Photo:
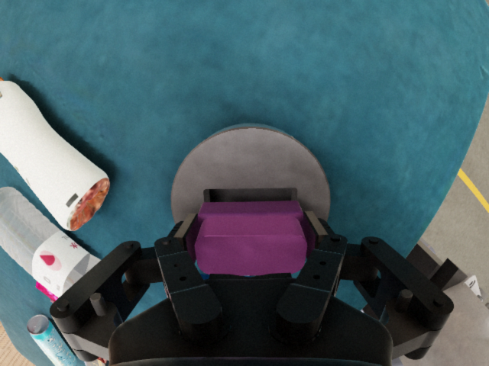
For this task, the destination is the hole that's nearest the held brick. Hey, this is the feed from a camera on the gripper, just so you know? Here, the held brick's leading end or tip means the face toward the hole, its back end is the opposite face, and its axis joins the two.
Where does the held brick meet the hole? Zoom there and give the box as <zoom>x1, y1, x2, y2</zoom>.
<zoom>160, 140, 340, 320</zoom>
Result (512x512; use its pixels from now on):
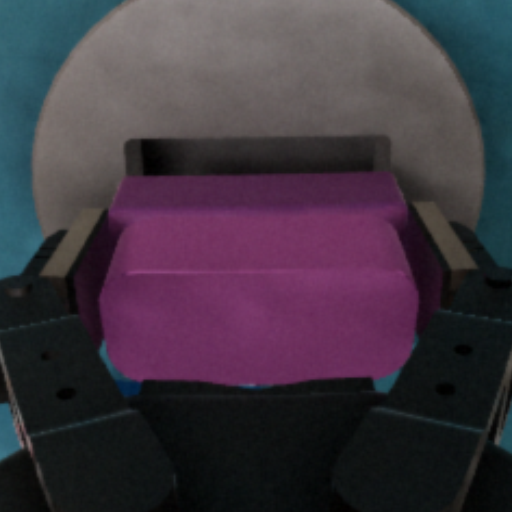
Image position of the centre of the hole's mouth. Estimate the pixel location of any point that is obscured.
(258, 199)
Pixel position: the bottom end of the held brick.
(258, 233)
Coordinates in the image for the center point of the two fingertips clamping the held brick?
(259, 247)
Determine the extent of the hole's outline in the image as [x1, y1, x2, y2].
[123, 135, 392, 256]
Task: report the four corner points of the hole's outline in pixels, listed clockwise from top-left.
(123, 139), (392, 135), (384, 253), (134, 256)
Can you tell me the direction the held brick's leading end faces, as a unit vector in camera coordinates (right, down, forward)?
[0.02, -0.36, 0.93]
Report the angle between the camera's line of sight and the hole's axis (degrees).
25°
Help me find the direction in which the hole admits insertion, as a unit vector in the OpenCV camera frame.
[0.02, -0.31, 0.95]
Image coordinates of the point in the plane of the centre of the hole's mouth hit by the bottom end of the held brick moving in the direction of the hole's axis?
(258, 220)
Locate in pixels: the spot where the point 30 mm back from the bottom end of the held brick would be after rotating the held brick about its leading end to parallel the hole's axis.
(258, 300)
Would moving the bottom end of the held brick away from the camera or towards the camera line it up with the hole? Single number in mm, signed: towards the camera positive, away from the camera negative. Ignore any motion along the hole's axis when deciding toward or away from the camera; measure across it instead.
5.9
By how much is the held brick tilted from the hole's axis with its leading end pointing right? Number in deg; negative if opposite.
0
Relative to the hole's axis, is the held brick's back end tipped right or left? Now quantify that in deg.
0°
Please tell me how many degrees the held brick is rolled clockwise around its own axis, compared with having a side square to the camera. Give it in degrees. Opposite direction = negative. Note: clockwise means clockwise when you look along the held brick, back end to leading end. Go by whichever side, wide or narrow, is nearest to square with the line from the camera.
0
